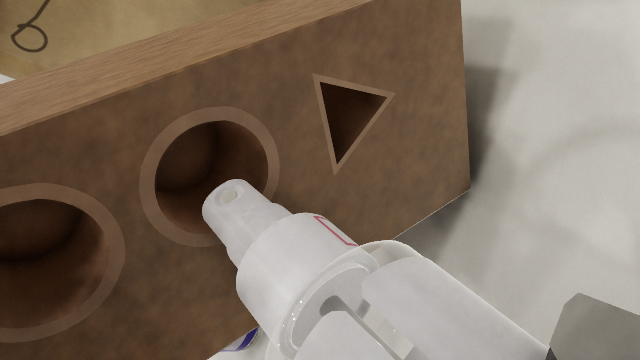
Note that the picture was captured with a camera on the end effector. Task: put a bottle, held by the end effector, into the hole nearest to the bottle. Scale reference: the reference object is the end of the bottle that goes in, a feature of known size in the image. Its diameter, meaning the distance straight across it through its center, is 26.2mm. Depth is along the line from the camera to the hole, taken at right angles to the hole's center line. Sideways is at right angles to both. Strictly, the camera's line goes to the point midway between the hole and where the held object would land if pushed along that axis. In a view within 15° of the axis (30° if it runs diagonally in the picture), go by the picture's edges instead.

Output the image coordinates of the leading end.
(226, 201)

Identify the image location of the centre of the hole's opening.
(215, 179)

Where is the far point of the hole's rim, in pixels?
(253, 210)

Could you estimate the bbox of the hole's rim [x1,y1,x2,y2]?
[154, 120, 268, 234]

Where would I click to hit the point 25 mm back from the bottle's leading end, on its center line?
(279, 255)

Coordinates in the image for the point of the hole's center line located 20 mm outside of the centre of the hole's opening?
(249, 205)

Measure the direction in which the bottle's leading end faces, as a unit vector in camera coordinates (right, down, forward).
[-0.61, -0.46, 0.64]

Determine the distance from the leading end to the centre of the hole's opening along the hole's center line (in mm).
4.3

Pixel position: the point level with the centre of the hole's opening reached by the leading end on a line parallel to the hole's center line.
(220, 196)

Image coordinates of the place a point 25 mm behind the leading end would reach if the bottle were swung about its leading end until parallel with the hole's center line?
(272, 240)

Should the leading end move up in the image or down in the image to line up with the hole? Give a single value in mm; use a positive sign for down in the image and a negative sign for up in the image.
-2.7

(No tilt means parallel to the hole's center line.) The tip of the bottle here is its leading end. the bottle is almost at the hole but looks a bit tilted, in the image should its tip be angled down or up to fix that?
its tip should be angled down.

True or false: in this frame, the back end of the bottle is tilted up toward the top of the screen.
False

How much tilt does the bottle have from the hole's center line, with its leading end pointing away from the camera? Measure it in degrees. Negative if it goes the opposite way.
-11.0

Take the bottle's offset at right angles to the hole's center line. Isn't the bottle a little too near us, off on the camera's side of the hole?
No

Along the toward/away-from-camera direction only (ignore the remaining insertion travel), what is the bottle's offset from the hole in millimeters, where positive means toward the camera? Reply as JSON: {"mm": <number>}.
{"mm": -4.5}
